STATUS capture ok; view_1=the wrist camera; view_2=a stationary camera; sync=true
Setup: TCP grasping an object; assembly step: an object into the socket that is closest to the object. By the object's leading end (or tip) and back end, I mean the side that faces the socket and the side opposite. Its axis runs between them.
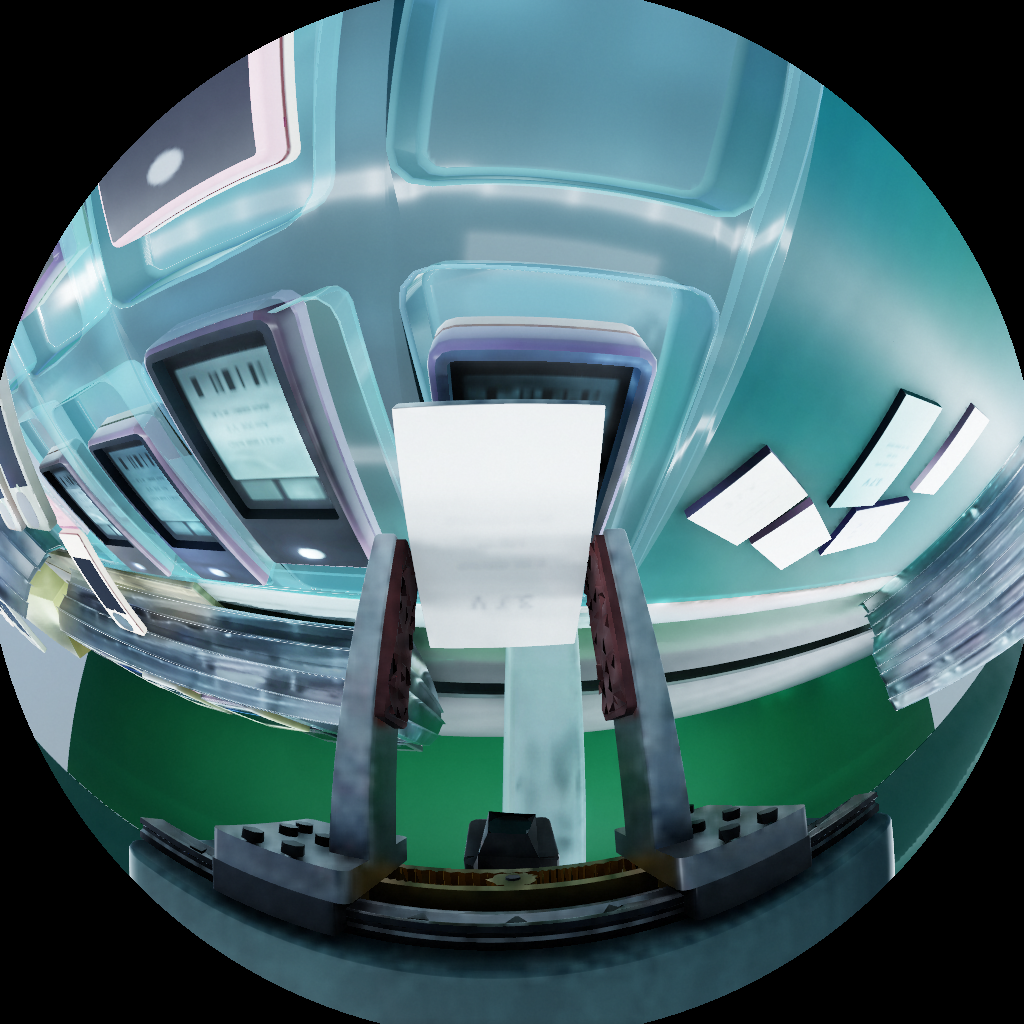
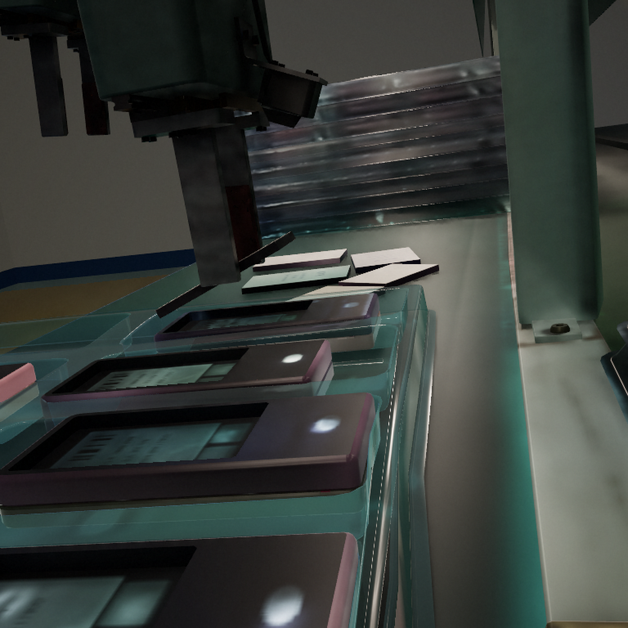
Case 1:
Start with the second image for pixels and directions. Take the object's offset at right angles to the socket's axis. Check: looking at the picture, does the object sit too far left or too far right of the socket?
Too far left
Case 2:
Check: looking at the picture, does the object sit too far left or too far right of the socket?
Too far left
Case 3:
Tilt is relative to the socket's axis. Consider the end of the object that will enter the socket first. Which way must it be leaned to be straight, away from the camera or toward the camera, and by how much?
Away from the camera, 8°
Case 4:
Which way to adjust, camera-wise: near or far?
Far.
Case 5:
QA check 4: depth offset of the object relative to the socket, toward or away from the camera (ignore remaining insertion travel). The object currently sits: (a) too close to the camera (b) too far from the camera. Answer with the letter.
a
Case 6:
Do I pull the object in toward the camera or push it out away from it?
Push it out away from the camera, 10.0 mm.
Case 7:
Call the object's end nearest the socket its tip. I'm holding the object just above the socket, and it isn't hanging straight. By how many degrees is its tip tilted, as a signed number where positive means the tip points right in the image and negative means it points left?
22°
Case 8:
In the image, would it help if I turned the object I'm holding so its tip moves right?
No
